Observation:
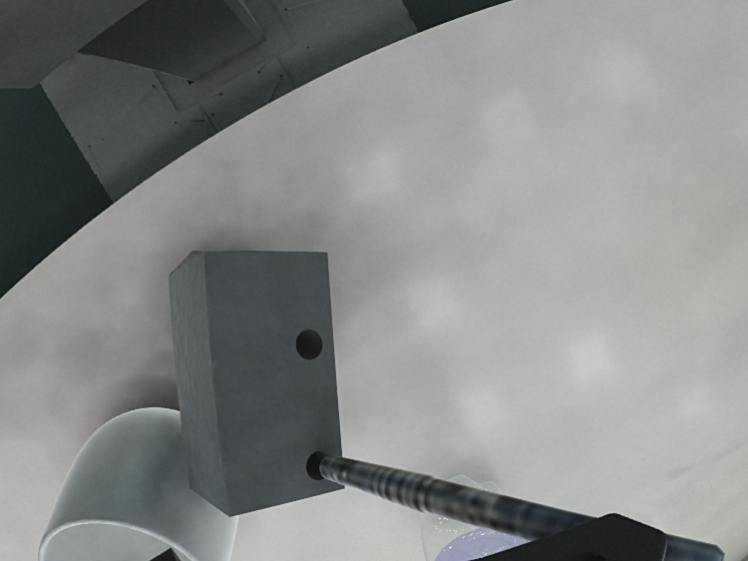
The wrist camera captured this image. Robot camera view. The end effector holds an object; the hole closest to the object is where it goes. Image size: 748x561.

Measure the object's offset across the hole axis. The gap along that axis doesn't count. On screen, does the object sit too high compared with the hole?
Yes
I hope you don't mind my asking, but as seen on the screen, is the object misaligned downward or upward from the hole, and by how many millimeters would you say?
Upward, 0.6 mm
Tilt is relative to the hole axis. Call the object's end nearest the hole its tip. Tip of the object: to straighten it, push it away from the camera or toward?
Away
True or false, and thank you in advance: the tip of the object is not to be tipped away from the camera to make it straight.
False
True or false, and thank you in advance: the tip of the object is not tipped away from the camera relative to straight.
True
